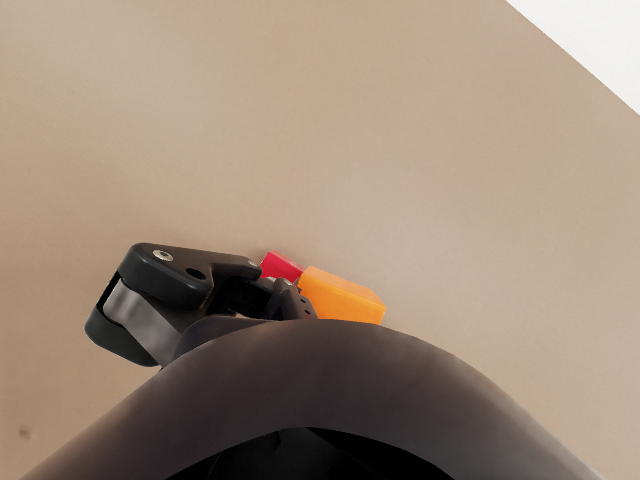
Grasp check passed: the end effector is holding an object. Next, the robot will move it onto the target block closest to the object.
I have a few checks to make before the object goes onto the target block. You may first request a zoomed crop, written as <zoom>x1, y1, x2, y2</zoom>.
<zoom>120, 130, 460, 470</zoom>
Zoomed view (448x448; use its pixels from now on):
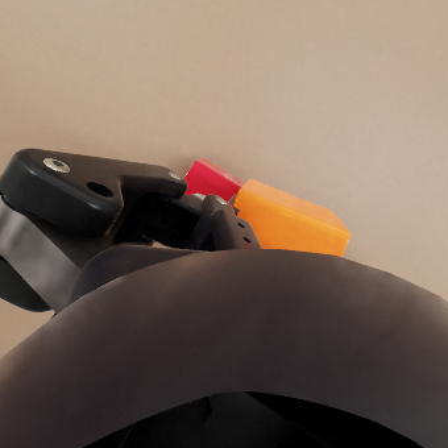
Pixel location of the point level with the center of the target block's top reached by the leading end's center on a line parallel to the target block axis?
[273, 231]
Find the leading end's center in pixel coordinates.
[275, 235]
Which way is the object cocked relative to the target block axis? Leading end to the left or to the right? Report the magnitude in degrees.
Right, 9°
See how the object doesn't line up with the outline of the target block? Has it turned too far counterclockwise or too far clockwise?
counterclockwise
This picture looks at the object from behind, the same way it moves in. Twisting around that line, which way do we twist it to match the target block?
Clockwise.
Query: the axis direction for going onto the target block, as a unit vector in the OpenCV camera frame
[-0.11, 0.01, 0.99]
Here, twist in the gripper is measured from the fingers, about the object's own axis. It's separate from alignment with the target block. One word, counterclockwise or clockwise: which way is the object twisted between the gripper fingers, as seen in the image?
counterclockwise
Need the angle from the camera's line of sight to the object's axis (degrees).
15°
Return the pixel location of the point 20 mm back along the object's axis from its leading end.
[274, 246]
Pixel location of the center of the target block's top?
[209, 217]
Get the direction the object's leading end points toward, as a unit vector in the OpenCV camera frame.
[0.05, 0.01, 1.00]
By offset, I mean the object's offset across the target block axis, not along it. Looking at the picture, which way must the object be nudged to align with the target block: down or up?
Up
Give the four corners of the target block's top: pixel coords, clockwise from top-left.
[195, 159], [267, 202], [223, 276], [148, 233]
